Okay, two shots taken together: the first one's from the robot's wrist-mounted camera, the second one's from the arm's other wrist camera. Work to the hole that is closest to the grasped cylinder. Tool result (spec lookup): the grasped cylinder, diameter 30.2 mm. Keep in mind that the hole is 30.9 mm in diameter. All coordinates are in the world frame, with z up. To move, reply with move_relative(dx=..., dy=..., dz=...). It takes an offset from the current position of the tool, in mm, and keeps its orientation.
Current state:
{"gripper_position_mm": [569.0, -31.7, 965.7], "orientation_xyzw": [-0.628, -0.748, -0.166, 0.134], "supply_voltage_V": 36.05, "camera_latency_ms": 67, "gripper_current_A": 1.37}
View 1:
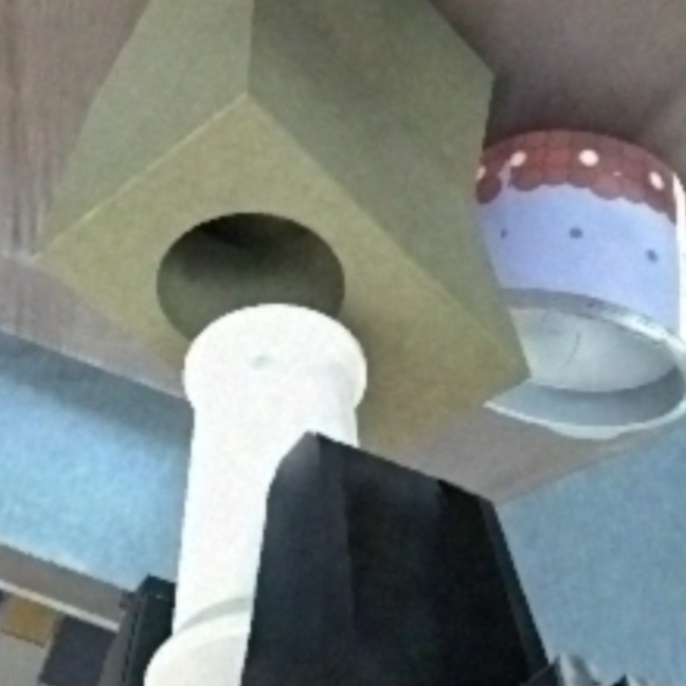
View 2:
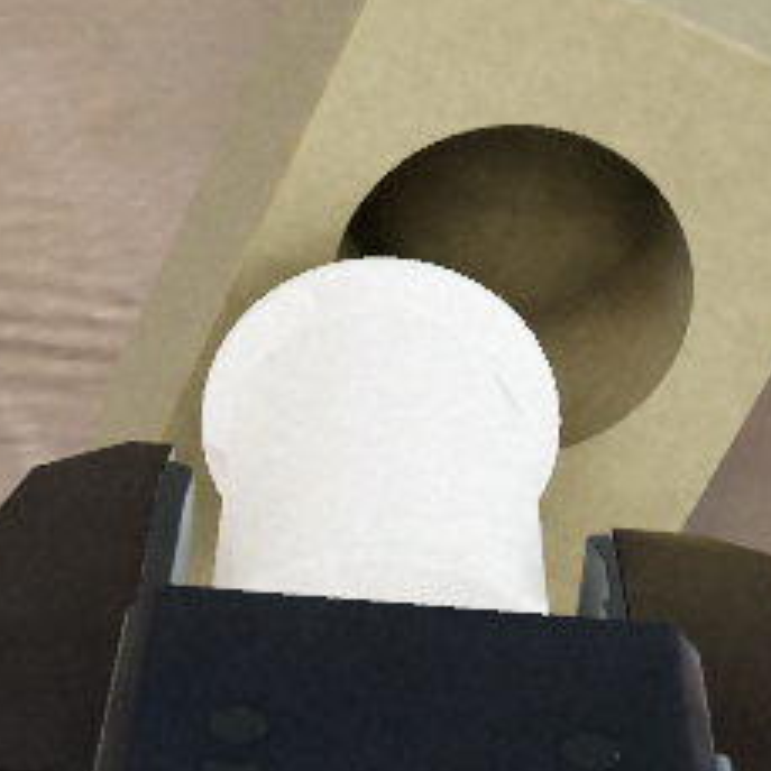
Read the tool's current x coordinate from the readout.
569.0
